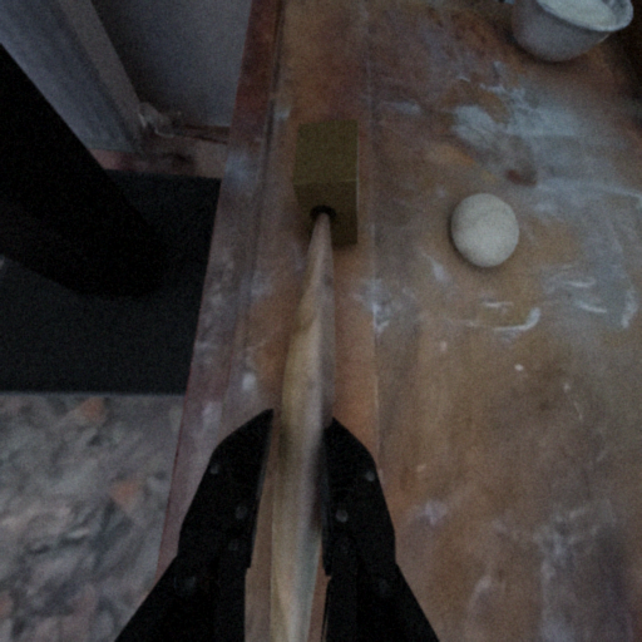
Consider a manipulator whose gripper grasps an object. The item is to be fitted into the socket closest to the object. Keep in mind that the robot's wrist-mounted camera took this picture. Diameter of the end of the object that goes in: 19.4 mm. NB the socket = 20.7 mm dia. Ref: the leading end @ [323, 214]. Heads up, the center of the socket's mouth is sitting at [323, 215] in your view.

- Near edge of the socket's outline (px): [323, 205]
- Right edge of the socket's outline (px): [336, 216]
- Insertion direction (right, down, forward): [0.06, -0.95, 0.30]
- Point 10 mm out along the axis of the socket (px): [322, 226]
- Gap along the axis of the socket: 2.0 mm
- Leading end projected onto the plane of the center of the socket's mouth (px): [323, 212]
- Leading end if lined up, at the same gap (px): [323, 217]
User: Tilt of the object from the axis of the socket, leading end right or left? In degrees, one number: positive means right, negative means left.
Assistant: +1
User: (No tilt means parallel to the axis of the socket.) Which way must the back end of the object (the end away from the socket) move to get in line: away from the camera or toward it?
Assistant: Toward it
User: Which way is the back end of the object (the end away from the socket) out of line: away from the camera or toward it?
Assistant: Away from the camera
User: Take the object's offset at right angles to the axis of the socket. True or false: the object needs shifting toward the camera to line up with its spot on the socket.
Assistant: False
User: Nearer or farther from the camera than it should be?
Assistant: nearer
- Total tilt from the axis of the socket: 4 degrees
